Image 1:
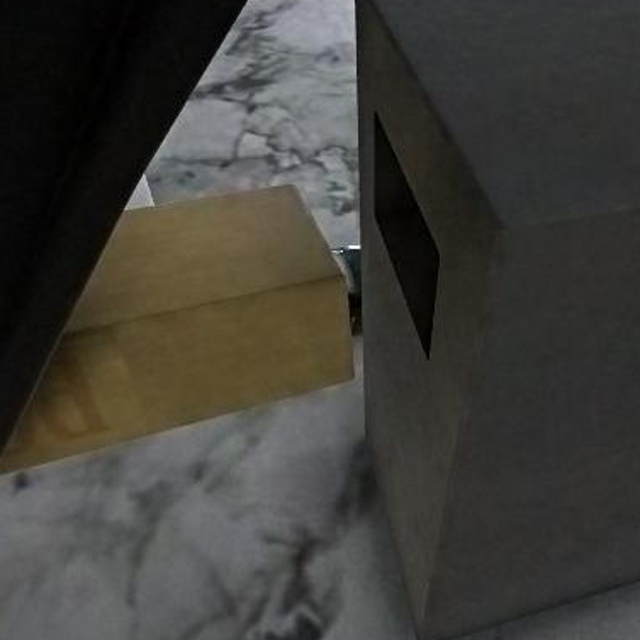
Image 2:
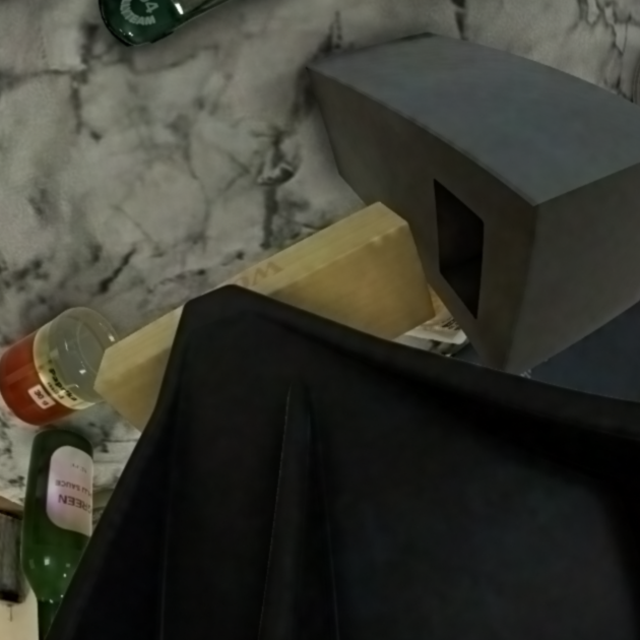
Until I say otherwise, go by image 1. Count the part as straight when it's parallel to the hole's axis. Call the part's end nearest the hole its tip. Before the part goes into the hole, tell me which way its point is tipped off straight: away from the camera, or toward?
Away

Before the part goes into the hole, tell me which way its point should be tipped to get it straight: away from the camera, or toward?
Toward

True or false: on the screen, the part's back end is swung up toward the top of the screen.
False

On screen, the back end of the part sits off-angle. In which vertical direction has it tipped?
Down

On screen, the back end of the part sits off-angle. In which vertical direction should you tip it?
Up

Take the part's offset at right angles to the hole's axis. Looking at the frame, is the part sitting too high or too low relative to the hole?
Too low

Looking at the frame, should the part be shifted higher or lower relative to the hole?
Higher

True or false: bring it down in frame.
False

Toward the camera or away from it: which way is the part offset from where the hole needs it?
Away
